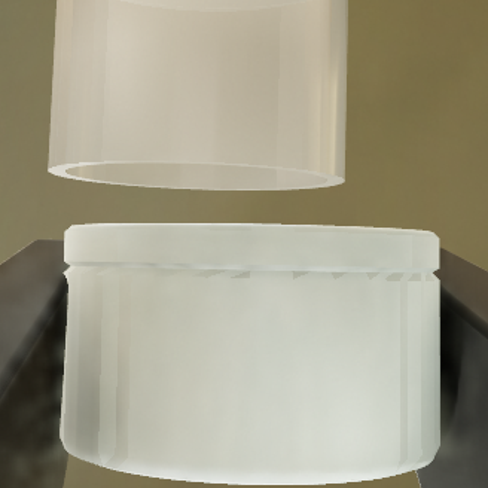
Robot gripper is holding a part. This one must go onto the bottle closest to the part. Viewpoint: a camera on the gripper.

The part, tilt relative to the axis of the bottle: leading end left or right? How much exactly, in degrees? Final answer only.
1° left

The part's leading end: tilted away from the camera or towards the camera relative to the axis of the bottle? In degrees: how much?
1° towards

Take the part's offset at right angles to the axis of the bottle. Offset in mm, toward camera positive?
-5 mm
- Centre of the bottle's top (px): (196, 178)
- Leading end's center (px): (250, 230)
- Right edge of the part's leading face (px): (435, 233)
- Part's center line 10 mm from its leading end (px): (248, 345)
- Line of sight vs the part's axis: 88°
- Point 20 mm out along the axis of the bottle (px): (186, 420)
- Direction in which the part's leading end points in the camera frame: [0.02, -0.99, 0.10]
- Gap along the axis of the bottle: 4 mm
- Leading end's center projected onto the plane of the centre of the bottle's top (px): (251, 185)
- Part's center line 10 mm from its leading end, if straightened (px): (246, 345)
